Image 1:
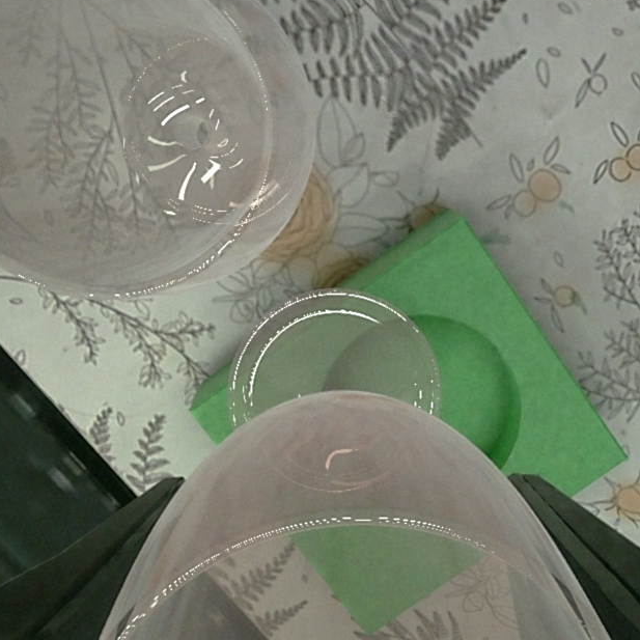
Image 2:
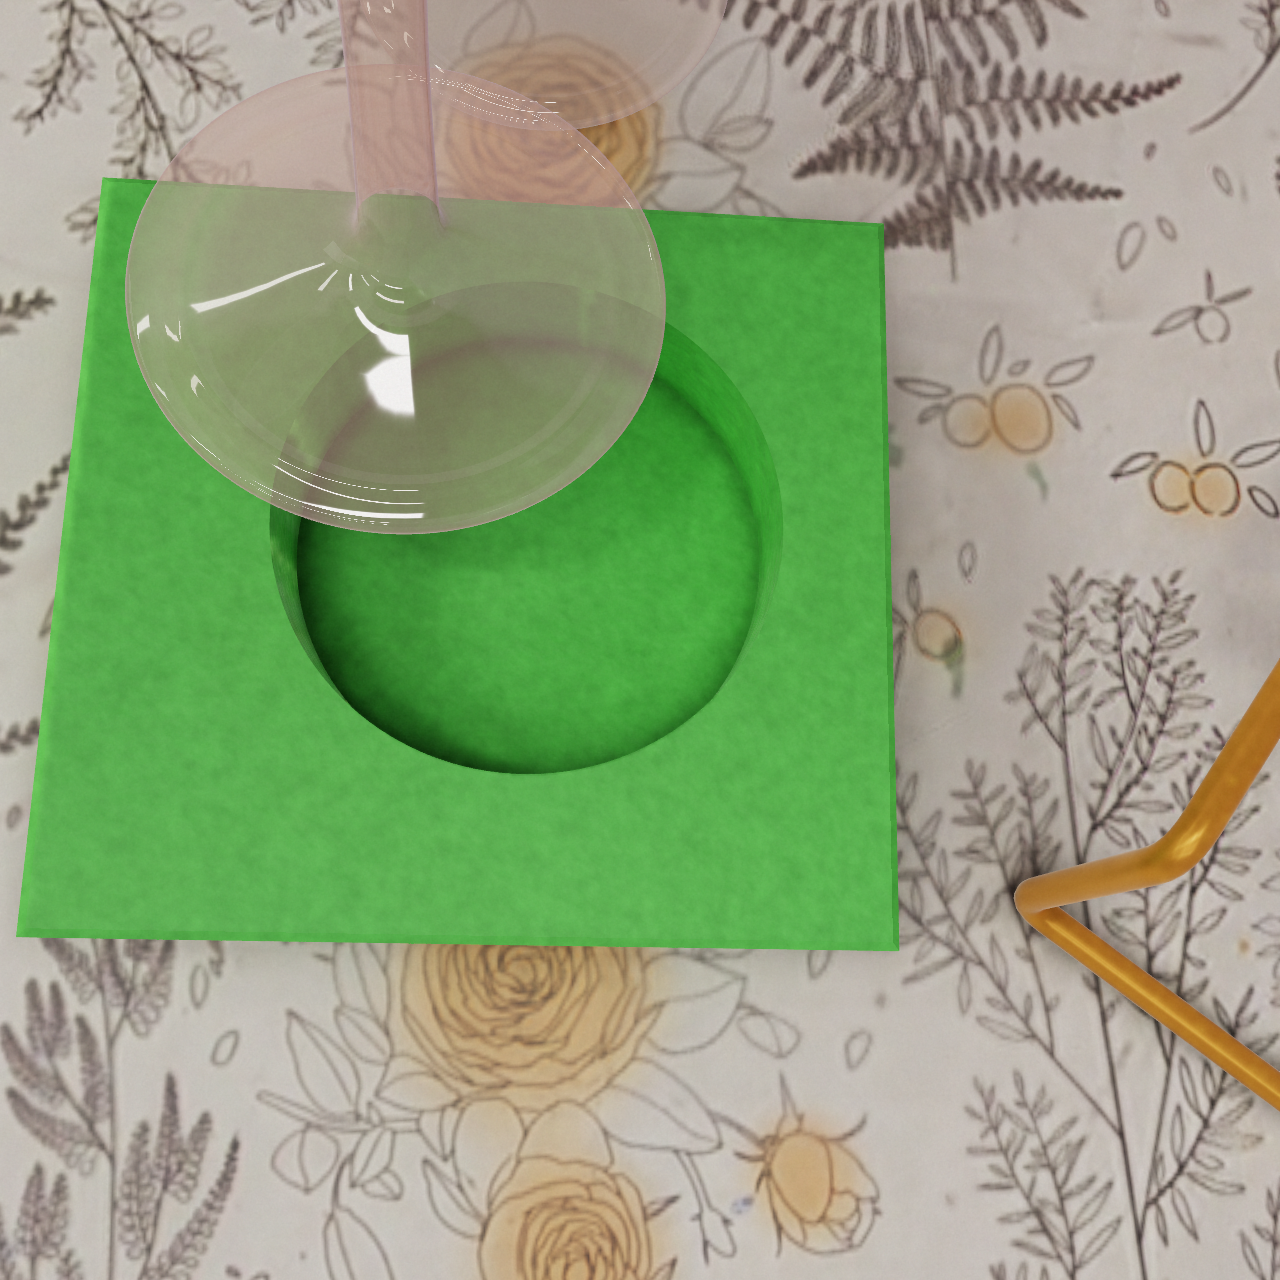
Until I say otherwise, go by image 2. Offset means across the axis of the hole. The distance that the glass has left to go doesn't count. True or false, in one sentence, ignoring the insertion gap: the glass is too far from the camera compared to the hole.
True, it is too far from the camera.
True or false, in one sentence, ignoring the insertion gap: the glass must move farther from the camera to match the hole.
False, it must not move farther from the camera.
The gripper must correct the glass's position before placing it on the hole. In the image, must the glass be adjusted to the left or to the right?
To the right
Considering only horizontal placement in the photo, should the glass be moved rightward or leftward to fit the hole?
It should be moved rightward.
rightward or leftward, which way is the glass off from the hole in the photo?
leftward
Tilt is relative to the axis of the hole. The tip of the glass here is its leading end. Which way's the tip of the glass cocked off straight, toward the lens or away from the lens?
Toward
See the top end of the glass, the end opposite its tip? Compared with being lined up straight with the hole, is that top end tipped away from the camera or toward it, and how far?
Away from the camera, 5 degrees.
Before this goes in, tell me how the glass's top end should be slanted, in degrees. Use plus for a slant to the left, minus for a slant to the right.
+4°
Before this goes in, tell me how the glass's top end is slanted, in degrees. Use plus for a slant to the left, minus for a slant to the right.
-4°
